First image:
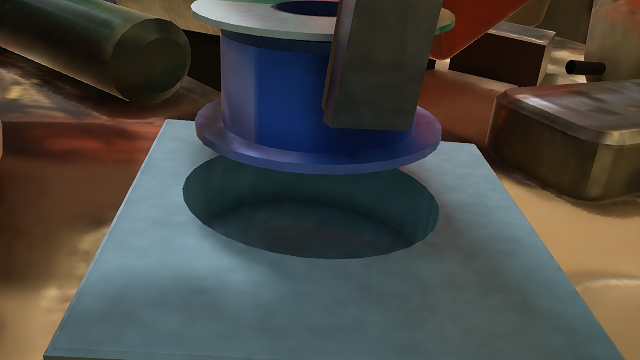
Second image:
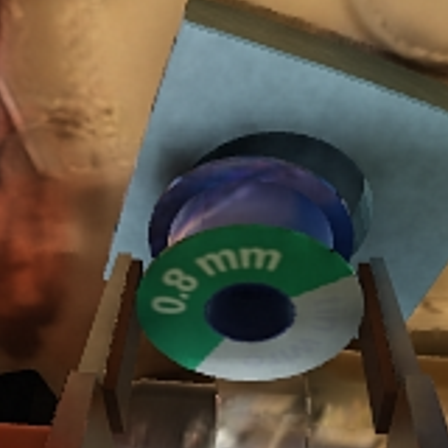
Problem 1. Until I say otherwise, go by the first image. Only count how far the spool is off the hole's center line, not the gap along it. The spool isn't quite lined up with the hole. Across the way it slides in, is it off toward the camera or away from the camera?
away
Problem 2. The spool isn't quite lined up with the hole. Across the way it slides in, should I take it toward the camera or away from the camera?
toward
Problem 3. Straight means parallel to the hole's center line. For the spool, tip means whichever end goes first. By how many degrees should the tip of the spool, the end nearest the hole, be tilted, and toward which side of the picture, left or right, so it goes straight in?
3° to the left
